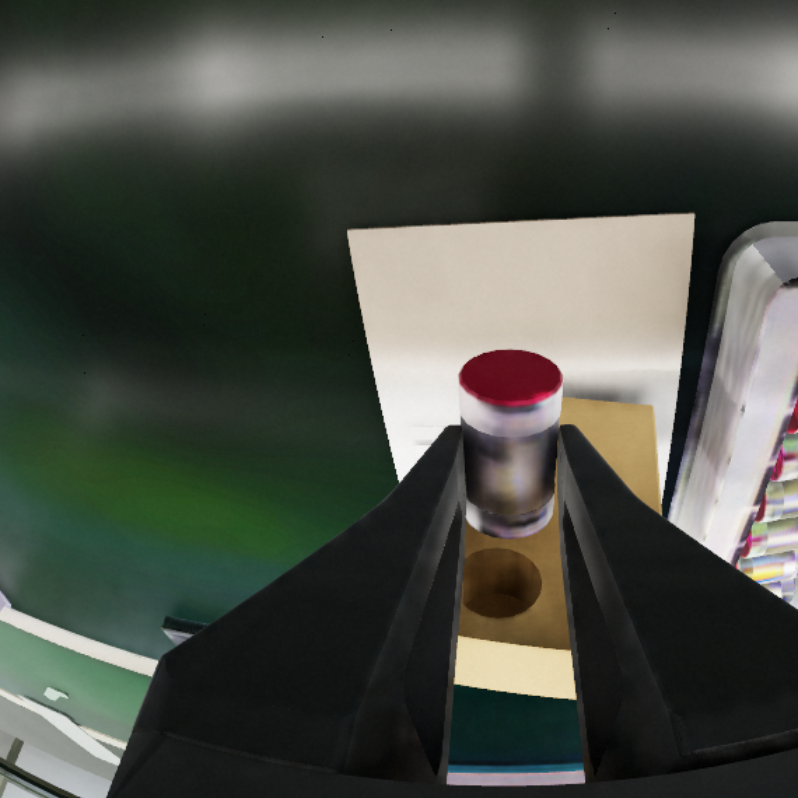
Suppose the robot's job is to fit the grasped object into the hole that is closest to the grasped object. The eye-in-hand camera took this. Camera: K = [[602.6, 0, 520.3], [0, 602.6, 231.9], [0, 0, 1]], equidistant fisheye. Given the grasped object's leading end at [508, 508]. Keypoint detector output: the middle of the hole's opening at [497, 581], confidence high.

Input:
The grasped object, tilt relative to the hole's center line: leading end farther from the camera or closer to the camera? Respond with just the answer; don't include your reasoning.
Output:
closer
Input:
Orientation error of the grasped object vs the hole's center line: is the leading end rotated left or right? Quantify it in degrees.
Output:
1.3° right
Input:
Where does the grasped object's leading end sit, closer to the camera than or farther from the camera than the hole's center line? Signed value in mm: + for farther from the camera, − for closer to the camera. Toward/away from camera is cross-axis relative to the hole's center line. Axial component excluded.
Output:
8
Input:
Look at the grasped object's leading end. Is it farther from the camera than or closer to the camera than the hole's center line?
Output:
farther
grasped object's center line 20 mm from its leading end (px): [509, 434]
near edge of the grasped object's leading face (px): [506, 540]
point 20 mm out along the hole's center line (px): [499, 527]
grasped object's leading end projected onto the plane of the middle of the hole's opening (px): [505, 555]
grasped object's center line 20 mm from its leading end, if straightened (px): [511, 440]
